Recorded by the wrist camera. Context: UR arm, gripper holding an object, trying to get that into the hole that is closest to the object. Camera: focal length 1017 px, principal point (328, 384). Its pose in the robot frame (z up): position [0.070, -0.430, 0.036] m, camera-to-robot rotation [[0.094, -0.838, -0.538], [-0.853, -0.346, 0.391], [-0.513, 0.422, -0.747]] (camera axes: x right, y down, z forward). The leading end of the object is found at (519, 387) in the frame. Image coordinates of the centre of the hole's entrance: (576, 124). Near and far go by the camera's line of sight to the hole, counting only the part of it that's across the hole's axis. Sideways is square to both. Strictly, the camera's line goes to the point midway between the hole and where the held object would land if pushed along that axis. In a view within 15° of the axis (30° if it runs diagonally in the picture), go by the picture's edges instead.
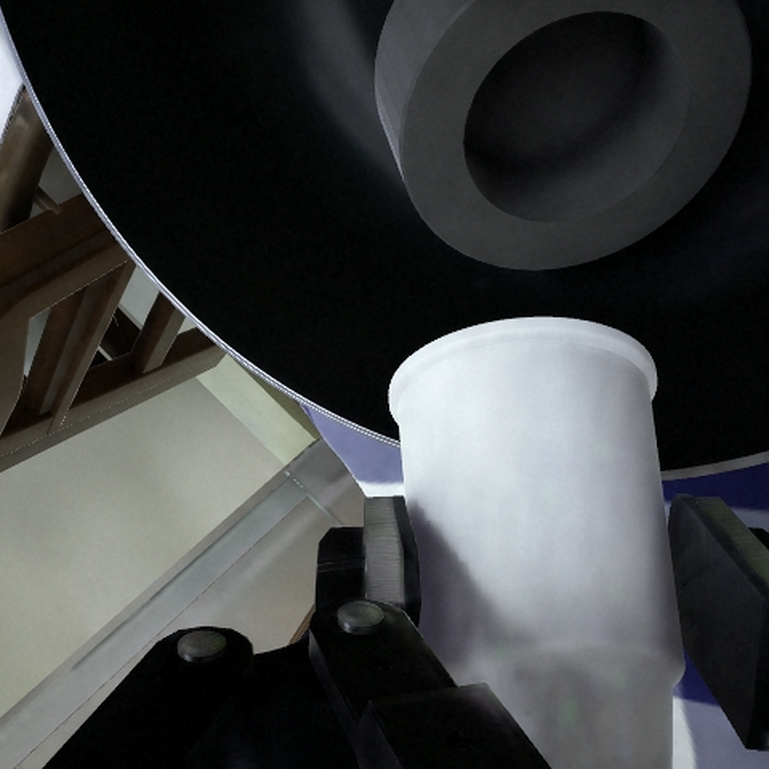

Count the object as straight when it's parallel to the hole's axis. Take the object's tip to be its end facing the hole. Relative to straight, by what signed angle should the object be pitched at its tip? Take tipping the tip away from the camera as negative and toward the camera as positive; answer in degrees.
-12°
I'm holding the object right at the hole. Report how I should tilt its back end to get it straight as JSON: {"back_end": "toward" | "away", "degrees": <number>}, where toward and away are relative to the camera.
{"back_end": "toward", "degrees": 12}
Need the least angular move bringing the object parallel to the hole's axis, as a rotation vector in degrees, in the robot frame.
[6, 14, 13]
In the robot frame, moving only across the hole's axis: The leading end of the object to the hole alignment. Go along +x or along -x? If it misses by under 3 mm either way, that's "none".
+x
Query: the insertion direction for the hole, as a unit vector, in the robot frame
[0.15, 0.64, -0.75]
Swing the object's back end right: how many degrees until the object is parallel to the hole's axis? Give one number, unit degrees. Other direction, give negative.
16
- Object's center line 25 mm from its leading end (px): (533, 522)
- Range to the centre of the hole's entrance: 23.8 cm
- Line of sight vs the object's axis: 61°
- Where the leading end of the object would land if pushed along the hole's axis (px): (431, 176)
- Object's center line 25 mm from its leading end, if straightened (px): (564, 495)
